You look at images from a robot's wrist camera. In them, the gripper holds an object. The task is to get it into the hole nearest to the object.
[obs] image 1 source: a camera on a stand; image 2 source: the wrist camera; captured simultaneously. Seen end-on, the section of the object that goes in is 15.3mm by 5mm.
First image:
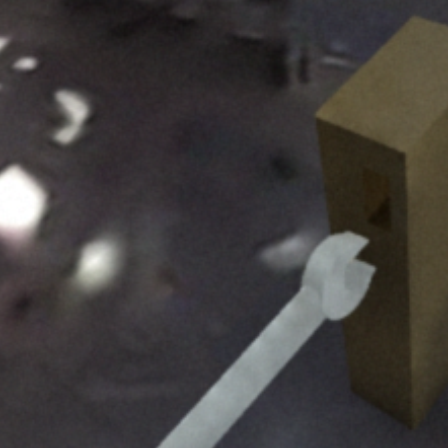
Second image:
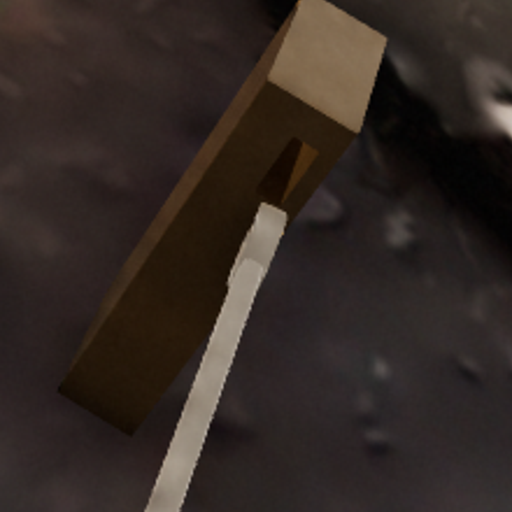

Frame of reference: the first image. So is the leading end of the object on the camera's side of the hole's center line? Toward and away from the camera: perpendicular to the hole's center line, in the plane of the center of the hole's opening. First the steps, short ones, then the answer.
The first image: leading end at (362, 249), hole at (377, 200)
The second image: leading end at (267, 221), hole at (286, 172)
Let g be the gap along the axis, d the offset away from the first image's camera, and s the offset to the right in the first image
s ≈ 3.9 mm
In the first image it looks 8.7 mm out along the axis: 0.85 g + 0.53 d - 0.01 s = 8.7
In the second image it looks -0.1 mm across the axis (right is positive): -0.63 d + 0.78 s = -0.1
Solving: g = 7.2 mm, d = 5.0 mm
Answer: no

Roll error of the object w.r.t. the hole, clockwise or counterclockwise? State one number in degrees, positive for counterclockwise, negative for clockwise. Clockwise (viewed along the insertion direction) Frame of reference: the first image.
8
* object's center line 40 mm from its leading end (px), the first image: (224, 404)
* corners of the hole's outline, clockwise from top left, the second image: (293, 136), (319, 152), (279, 207), (253, 191)
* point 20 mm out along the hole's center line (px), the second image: (259, 245)
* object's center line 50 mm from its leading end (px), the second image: (186, 444)
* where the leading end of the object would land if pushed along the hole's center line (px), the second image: (276, 196)
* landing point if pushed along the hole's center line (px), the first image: (384, 224)
